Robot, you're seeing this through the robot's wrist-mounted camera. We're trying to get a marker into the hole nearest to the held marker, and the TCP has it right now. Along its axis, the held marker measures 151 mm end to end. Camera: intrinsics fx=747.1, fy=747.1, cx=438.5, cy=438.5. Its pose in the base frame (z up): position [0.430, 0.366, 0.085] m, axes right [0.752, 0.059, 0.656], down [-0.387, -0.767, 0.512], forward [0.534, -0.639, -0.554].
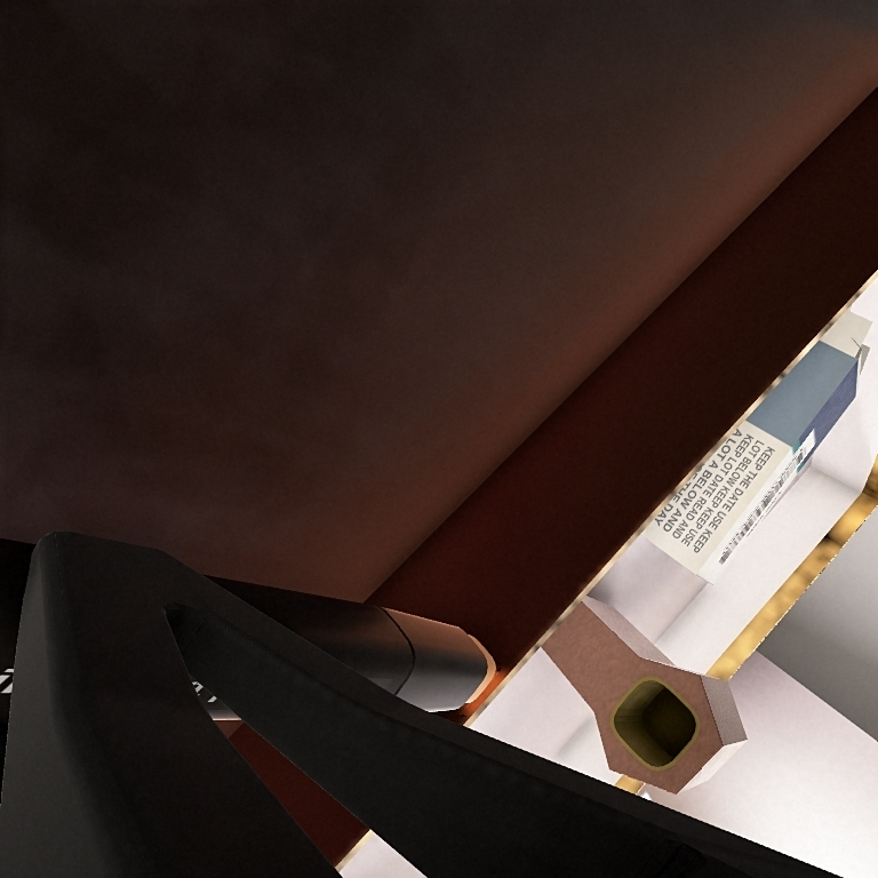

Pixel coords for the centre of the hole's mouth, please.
[653, 722]

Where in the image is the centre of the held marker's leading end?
[468, 668]

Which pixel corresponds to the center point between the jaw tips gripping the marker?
[74, 612]

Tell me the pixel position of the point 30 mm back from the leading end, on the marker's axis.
[369, 660]

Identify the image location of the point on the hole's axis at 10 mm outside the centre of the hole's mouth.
[645, 723]

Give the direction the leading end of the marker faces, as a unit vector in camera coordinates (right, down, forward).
[0.55, 0.29, 0.79]

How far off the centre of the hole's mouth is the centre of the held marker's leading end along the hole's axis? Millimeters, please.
Can't tell exactly when looking along the axis: probably 87 to 112 mm. A side view would help.

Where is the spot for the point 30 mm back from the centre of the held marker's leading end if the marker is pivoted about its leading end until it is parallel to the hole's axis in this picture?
[384, 659]

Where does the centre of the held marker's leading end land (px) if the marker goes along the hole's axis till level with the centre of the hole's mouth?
[615, 684]

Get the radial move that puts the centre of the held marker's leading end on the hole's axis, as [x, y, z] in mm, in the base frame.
[-0.7, -0.6, 14.9]

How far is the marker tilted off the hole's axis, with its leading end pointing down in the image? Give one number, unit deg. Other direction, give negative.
0

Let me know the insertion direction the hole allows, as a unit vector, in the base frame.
[0.68, -0.74, 0.00]

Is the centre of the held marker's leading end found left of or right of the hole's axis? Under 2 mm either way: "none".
Left

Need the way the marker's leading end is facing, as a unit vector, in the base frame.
[0.72, -0.69, 0.07]

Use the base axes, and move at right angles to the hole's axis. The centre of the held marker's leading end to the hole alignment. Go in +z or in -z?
+z

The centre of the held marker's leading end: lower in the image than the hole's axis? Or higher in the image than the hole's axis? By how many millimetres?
Higher, 10.7 mm

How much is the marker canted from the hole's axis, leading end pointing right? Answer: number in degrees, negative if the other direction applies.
+5

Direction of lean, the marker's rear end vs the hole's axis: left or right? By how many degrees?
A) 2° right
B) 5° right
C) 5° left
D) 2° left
C
